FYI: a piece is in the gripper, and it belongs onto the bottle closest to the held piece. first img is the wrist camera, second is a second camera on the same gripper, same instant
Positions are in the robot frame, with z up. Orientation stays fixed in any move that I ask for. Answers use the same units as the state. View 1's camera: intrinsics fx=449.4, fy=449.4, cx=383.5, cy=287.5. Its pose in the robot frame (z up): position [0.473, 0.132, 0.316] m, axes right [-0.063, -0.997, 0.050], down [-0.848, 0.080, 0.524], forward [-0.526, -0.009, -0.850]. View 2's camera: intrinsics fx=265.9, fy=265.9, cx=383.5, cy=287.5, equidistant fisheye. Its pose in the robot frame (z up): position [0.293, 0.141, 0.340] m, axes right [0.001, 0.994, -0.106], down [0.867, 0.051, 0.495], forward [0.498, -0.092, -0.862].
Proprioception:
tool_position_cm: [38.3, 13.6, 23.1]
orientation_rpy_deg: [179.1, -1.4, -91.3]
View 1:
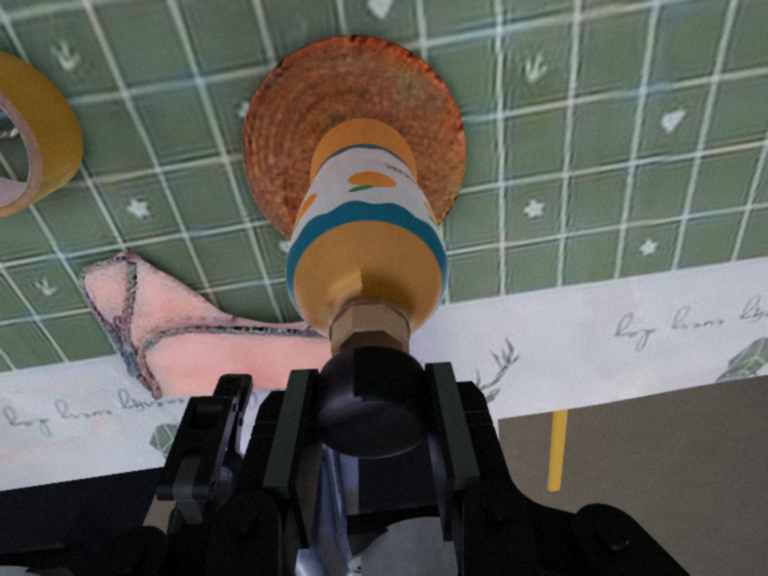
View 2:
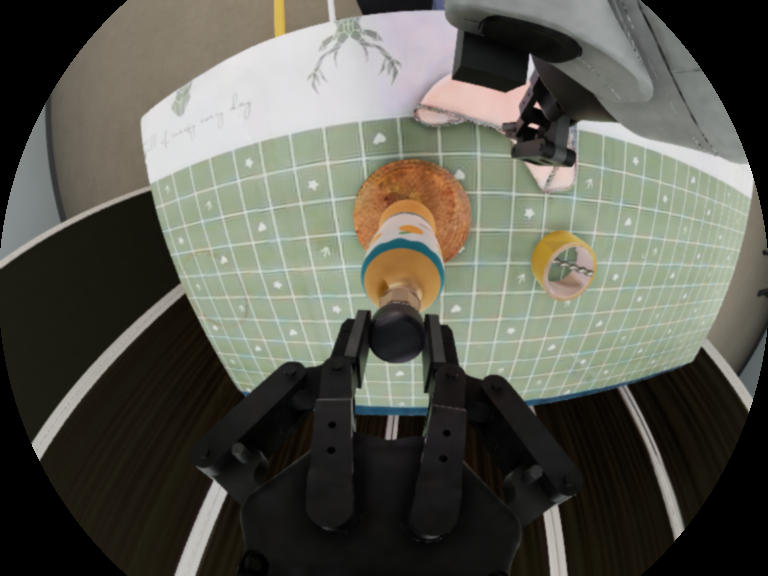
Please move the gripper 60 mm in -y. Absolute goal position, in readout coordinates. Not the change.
[38.3, 7.6, 23.1]

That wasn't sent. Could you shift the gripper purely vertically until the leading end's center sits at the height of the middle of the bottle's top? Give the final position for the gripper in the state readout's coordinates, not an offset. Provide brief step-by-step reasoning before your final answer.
Now at [38.3, 13.6, 23.1]
Move by [0.0, 0.0, -0.8]
x: 38.3 + 0.0 = 38.3
y: 13.6 + 0.0 = 13.6
z: 23.1 - 0.8 = 22.3
=> [38.3, 13.6, 22.3]
